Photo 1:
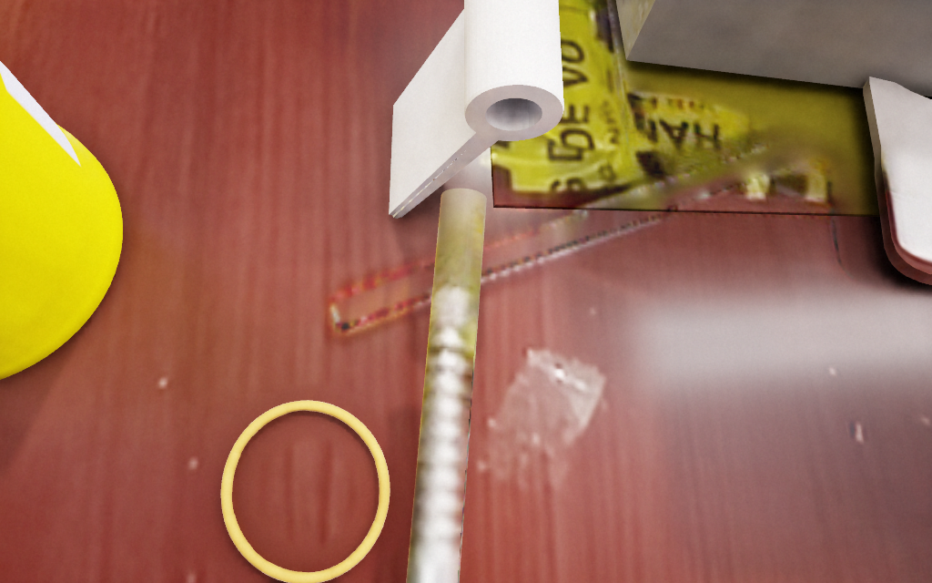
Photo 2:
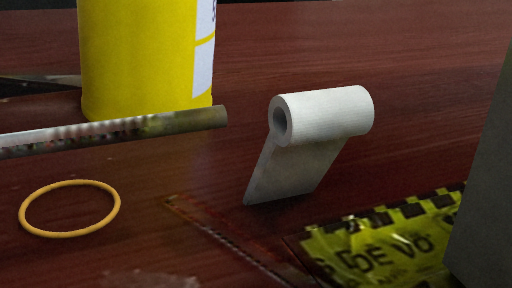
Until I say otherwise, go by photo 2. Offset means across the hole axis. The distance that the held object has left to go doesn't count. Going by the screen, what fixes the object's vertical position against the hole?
Bring it lower

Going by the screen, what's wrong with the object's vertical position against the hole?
It's high

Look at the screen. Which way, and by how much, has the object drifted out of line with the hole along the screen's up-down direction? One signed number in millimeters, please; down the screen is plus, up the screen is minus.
-4.1 mm

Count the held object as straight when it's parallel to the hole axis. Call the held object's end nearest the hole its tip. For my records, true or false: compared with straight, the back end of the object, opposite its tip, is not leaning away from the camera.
False

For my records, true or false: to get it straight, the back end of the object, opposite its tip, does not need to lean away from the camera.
True

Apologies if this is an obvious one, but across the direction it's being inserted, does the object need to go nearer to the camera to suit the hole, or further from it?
nearer
